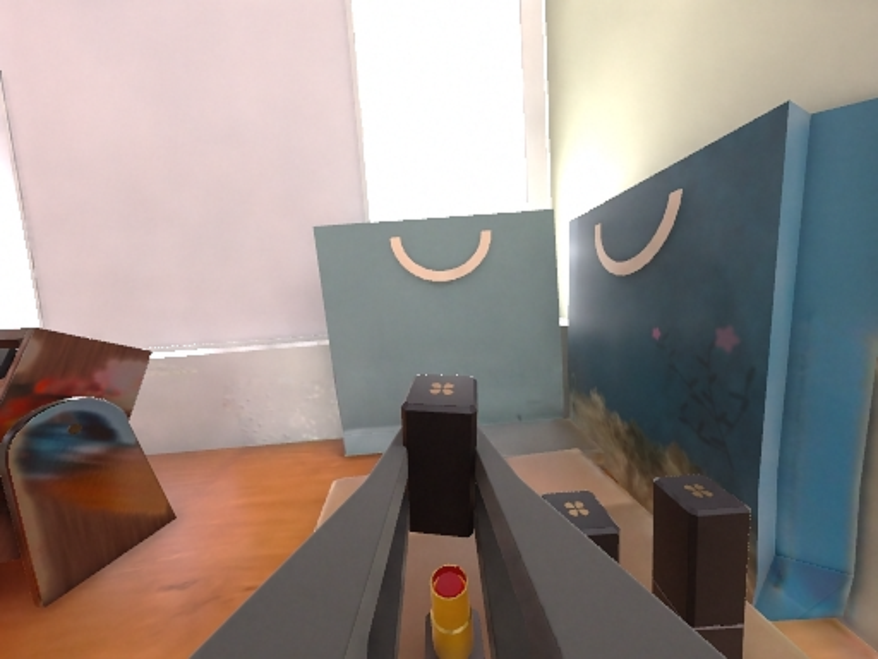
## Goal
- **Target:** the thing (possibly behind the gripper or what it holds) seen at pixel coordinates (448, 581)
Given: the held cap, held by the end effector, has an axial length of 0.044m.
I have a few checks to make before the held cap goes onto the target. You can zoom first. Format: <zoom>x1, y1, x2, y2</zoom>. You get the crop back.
<zoom>290, 339, 610, 659</zoom>
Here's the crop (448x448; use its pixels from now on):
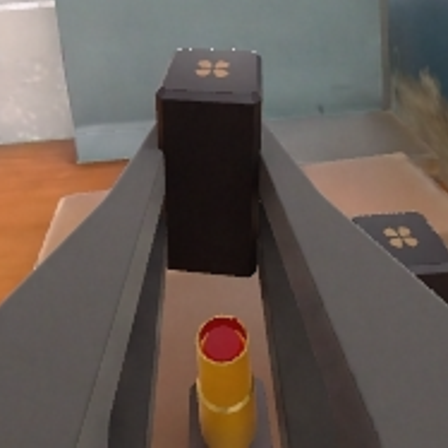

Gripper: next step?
Swing the held cap's upper end 3° left and 11° away from the camera, pivoting on its leading end. Then slide it straight on.

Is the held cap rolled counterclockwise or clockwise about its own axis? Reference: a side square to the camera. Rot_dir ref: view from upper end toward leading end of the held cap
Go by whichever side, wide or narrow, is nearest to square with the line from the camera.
clockwise

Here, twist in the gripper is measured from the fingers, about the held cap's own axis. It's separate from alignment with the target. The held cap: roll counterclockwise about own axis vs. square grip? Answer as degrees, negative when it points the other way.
-7

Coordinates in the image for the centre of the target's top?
[222, 338]

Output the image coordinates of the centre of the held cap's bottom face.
[213, 233]

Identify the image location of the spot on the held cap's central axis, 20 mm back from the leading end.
[213, 163]

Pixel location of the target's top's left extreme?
[195, 341]

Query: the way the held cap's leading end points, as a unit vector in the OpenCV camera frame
[0.01, 0.95, 0.30]

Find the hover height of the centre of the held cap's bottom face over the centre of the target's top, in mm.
29

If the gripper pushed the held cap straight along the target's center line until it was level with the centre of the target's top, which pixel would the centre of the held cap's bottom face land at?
[221, 340]

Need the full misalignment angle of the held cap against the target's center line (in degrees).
11
